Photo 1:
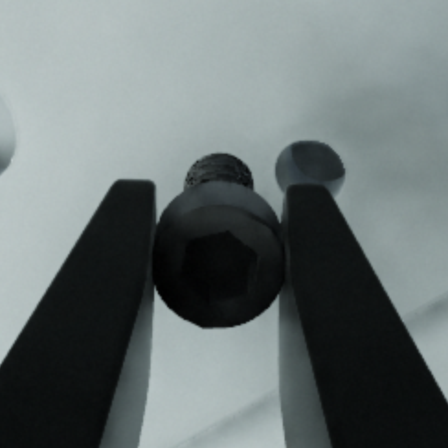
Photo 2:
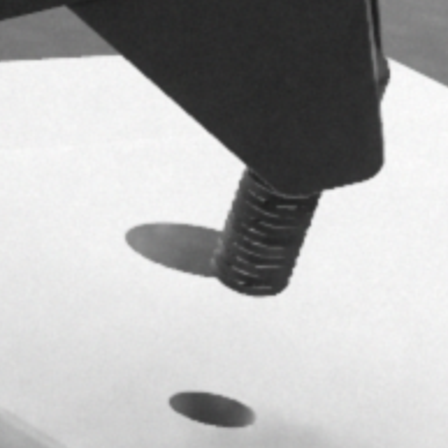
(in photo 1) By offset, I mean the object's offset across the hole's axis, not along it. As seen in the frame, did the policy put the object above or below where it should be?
Above
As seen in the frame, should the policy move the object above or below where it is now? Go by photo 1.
Below
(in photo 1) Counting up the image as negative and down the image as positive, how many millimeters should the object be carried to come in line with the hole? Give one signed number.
+2.0 mm
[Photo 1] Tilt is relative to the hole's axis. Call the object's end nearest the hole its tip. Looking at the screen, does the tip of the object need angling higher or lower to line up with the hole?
Higher
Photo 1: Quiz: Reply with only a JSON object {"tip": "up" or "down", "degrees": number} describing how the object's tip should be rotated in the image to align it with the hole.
{"tip": "up", "degrees": 4}
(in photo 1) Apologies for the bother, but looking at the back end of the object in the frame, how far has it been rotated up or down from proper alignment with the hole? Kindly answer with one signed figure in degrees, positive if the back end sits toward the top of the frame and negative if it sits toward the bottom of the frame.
+4°
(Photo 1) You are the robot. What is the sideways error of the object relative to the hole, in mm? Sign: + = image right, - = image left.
-8.8 mm
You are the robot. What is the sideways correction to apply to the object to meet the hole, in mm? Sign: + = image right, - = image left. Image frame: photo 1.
+8.8 mm
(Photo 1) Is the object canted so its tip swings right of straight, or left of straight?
Left
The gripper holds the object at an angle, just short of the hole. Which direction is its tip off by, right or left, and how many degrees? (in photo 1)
Left, 15 degrees
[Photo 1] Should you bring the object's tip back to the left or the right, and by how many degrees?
The right, 15°
